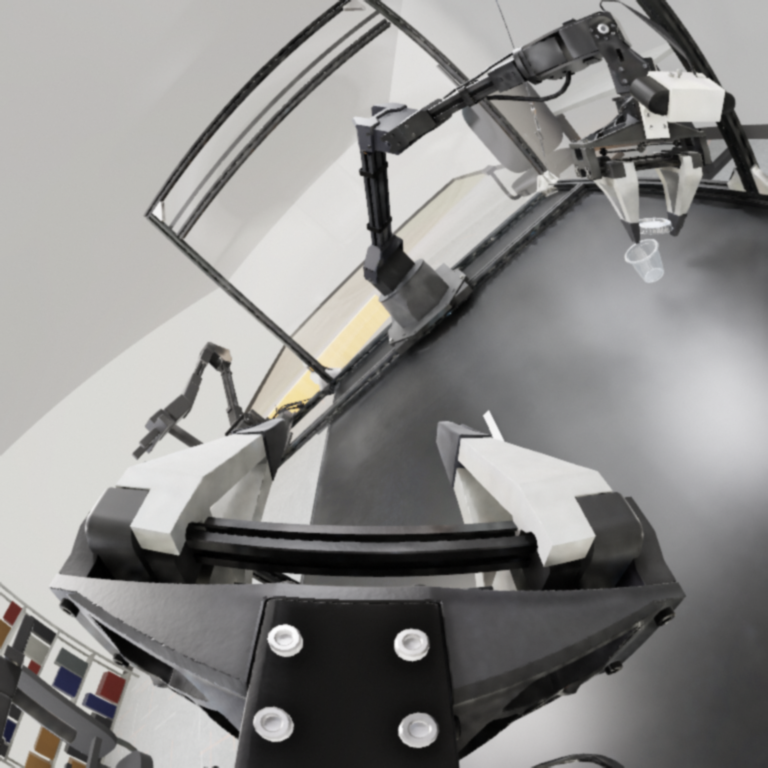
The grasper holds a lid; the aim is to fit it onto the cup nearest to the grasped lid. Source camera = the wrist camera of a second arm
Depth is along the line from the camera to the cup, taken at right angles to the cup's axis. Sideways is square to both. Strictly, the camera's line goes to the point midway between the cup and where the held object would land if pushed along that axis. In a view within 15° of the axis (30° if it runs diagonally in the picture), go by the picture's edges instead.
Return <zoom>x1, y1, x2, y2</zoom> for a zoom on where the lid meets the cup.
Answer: <zoom>590, 170, 710, 290</zoom>
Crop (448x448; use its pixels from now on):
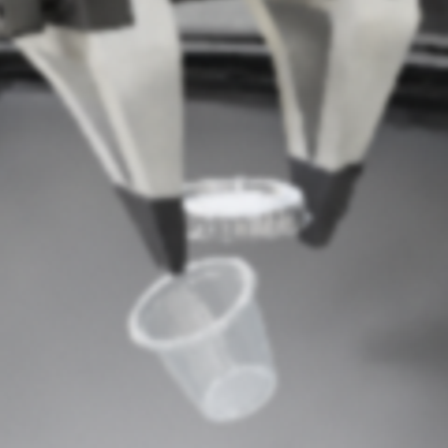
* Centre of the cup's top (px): [190, 299]
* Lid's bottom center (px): [234, 219]
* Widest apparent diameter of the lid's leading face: 151 px
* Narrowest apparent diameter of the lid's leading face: 40 px
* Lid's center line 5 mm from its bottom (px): [232, 202]
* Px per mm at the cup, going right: 3.2
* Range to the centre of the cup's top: 45.3 cm
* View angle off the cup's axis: 62.2°
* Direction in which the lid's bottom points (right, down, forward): [0.34, 0.81, 0.48]
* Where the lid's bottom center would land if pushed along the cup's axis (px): [251, 252]
